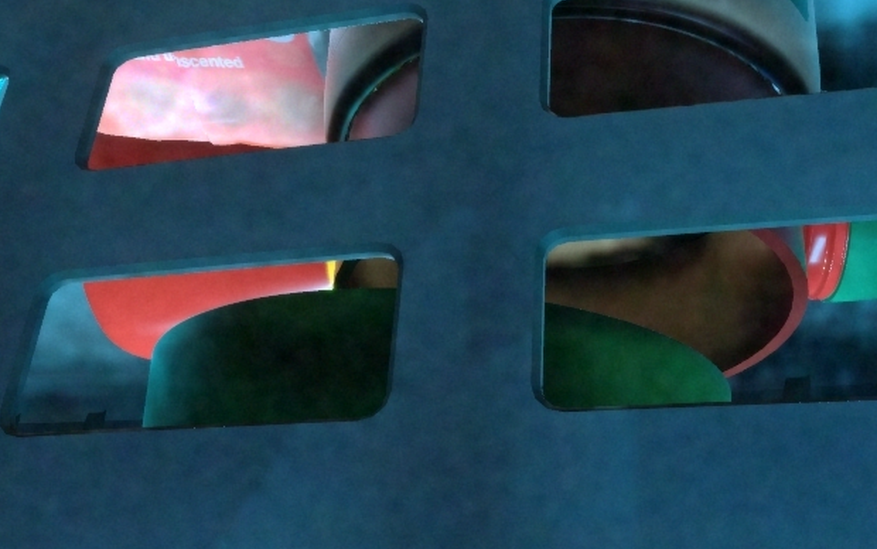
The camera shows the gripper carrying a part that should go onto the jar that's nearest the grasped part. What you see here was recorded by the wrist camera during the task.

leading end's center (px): (437, 394)
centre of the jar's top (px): (563, 314)
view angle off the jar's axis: 62 degrees
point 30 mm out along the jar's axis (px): (562, 542)
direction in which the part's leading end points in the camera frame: [0.08, -0.95, 0.30]
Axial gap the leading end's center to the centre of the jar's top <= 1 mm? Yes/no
no
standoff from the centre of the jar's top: 14 mm
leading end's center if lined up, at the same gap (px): (562, 414)
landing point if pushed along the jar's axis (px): (443, 292)
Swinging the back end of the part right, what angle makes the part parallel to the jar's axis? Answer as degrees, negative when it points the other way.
1
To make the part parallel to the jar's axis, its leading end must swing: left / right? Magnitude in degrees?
left, 1 degree
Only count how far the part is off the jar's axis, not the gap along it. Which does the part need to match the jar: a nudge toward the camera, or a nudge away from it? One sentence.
It needs a nudge away from the camera.
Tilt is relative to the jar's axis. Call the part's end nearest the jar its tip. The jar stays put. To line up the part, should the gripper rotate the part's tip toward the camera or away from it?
Rotate the tip 7° away from the camera.
